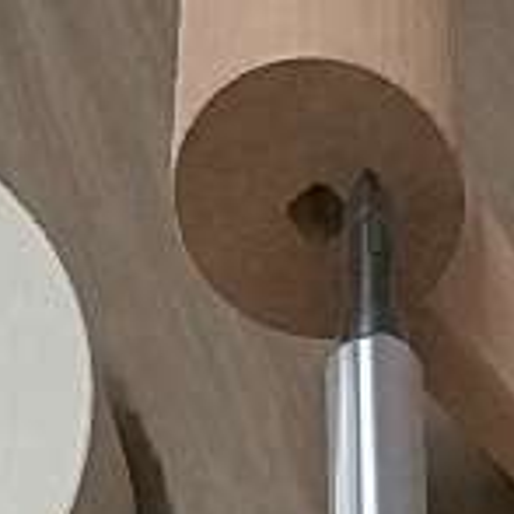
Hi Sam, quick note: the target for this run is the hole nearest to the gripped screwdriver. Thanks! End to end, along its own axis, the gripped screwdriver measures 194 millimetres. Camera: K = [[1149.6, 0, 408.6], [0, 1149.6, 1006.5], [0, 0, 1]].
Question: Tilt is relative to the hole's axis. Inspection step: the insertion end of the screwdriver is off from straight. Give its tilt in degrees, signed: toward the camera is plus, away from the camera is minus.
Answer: 10°
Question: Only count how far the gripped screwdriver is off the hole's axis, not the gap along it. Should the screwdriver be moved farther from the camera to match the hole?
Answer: Yes
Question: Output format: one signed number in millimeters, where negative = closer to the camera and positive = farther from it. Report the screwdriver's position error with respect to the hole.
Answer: -5
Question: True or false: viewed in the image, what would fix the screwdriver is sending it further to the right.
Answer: False
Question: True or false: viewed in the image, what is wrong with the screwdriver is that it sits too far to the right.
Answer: True
